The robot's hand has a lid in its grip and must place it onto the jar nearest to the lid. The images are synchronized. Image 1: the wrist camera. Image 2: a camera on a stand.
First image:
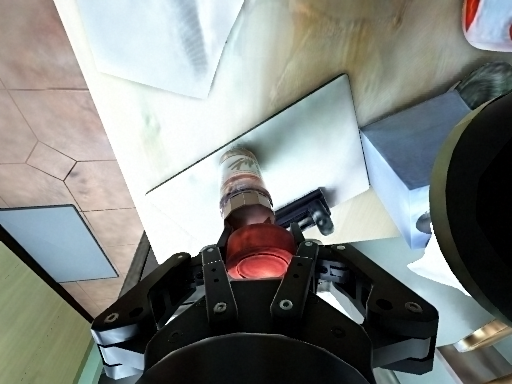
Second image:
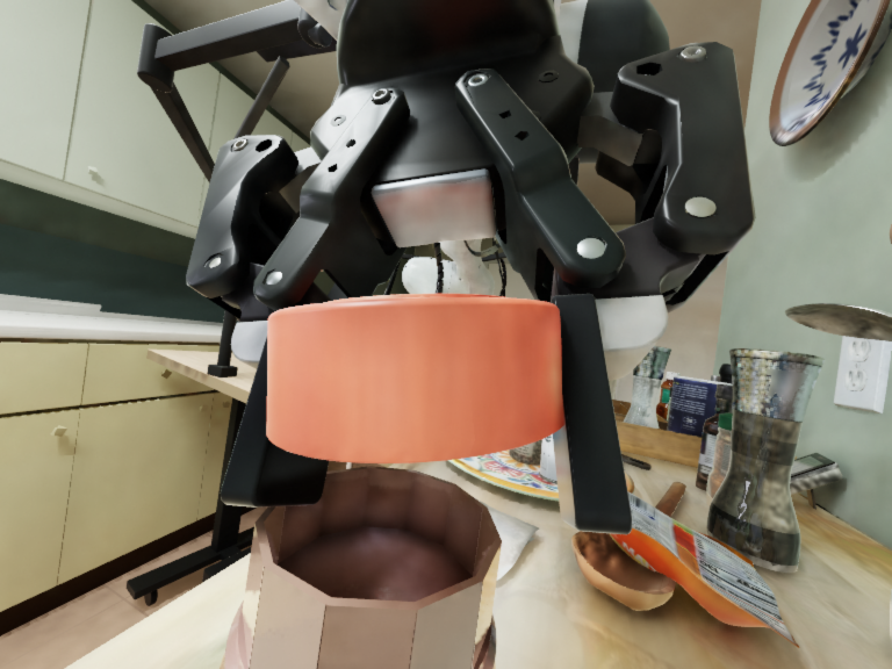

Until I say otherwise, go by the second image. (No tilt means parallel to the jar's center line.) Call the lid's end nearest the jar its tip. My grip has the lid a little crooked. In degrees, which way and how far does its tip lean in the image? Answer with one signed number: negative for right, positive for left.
-10°

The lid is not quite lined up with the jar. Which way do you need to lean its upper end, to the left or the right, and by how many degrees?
To the right, 10°

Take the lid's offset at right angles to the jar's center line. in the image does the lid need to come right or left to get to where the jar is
left

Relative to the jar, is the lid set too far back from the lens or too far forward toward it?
Too far forward toward the lens, 4.0 mm.

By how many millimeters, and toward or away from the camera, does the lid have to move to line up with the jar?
4.0 mm away from the camera.

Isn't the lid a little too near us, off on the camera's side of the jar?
Yes
